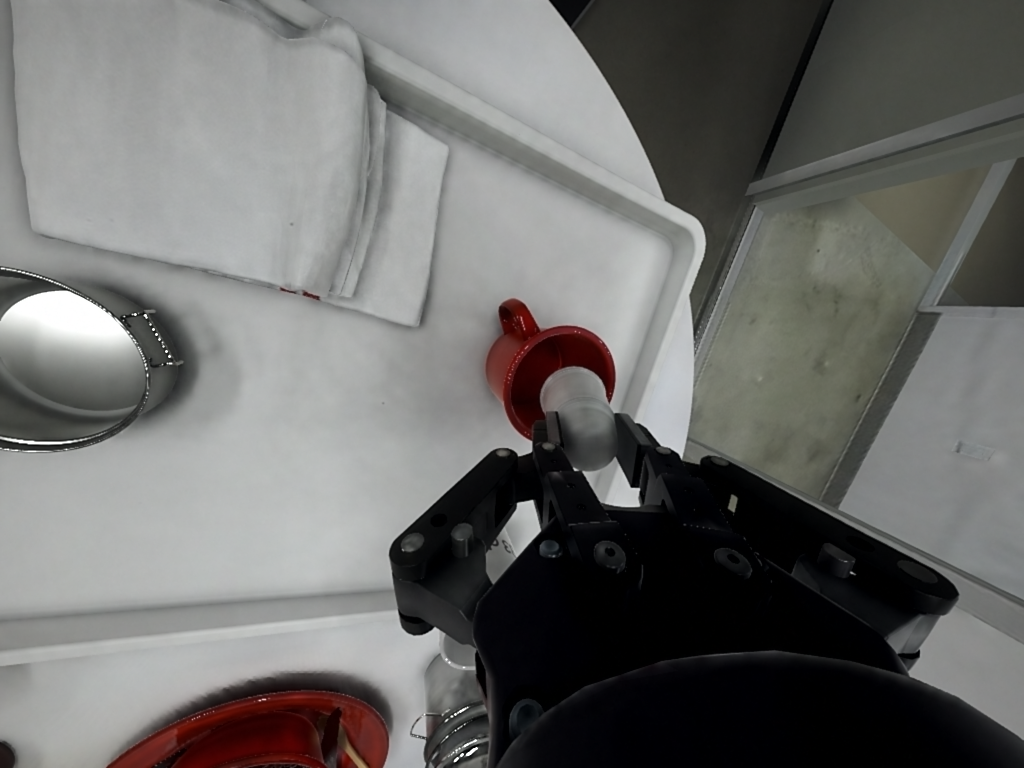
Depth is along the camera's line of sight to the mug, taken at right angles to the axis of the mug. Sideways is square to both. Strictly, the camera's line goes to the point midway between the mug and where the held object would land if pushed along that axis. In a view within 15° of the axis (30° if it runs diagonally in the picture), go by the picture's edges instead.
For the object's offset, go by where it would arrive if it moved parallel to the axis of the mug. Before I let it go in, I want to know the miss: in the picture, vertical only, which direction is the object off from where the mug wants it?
Down
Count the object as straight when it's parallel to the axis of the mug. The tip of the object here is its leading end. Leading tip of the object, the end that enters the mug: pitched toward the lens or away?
Away
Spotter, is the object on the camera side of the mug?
No
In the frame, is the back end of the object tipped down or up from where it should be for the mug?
down
